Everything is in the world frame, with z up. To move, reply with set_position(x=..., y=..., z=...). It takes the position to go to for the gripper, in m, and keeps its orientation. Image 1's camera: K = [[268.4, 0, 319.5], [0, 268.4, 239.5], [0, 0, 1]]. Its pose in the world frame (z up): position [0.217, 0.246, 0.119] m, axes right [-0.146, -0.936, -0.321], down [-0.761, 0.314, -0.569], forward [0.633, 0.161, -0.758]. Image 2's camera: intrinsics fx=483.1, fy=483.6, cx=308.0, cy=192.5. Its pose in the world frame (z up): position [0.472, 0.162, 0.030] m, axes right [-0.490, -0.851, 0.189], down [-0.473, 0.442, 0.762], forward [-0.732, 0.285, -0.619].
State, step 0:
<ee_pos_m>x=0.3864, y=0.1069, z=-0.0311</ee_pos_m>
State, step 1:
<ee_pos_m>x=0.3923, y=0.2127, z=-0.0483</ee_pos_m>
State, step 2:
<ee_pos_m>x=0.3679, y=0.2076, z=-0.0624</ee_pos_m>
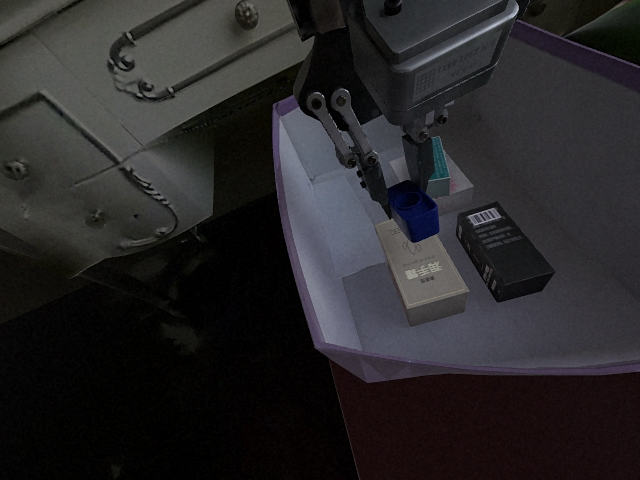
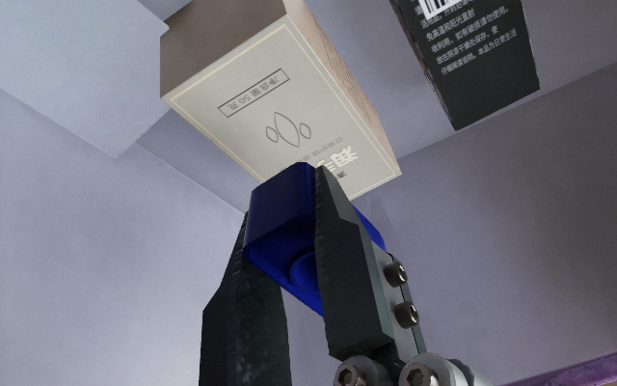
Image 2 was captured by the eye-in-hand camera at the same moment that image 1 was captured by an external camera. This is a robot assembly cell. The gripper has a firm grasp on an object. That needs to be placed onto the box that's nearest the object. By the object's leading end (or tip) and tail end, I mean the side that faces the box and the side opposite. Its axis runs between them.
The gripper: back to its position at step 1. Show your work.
Now at x=0.3679, y=0.2076, z=-0.0624
Move by x=0.0244, y=0.0051, z=0.0141
x: 0.3679 + 0.0244 = 0.3923
y: 0.2076 + 0.0051 = 0.2127
z: -0.0624 + 0.0141 = -0.0483
So: set_position(x=0.3923, y=0.2127, z=-0.0483)
